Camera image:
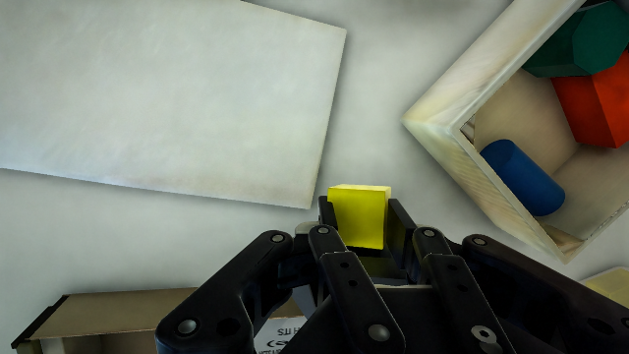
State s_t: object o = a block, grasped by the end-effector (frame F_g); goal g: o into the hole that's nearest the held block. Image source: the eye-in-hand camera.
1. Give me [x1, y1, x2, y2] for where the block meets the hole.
[300, 170, 430, 300]
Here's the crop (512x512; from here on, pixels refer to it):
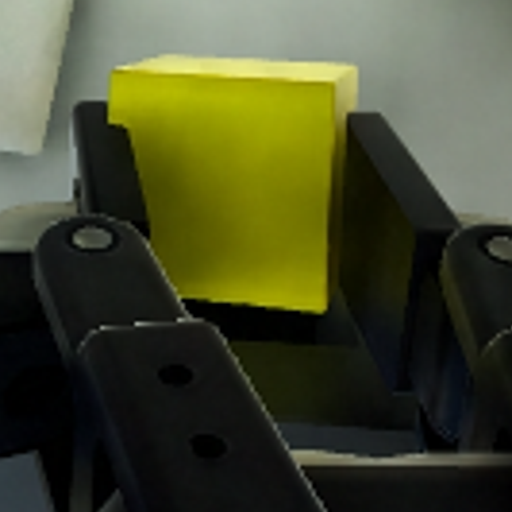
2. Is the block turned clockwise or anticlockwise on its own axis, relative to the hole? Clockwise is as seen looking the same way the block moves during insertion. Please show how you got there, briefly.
Across its leading end, its midline runs from [131, 263] to [339, 287]
Matched to the hole, that would run from [128, 270] to [337, 279]
So it's rolled about 16° clockwise
Final answer: Clockwise
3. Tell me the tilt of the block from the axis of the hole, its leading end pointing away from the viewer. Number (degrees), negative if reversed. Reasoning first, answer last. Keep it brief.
If it were straight, the block would be seen about 64° from end-on
It's seen about 76° from end-on
Its tail end leans 76 - 64 = 12° away from the viewer, so its leading end points toward the viewer
Final answer: -12
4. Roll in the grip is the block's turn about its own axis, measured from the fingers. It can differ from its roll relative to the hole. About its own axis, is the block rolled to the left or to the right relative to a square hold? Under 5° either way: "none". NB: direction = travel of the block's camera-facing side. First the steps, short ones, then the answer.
Across its leading end, its midline runs from [131, 263] to [339, 287]
Square in the fingers, that would run from [128, 273] to [335, 276]
So it's rolled about 22° to the left
Final answer: Left
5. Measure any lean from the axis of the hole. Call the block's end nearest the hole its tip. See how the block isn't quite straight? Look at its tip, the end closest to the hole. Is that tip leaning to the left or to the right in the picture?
Right
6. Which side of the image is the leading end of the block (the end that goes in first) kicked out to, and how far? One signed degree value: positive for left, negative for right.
-3°
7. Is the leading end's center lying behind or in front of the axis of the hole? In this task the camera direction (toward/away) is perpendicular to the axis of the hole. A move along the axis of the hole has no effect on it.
In front
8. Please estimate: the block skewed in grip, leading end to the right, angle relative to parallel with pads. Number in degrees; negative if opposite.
0
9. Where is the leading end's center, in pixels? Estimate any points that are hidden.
[232, 275]
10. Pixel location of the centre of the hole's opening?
[232, 284]
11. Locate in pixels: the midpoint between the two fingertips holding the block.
[219, 165]
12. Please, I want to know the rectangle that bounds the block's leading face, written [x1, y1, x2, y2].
[101, 241, 348, 316]
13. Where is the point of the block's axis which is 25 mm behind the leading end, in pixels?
[239, 98]
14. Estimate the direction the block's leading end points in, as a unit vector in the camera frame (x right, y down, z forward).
[-0.03, 1.00, 0.06]
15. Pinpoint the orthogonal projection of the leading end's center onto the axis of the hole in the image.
[236, 243]
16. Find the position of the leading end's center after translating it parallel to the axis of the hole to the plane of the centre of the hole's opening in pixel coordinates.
[228, 317]
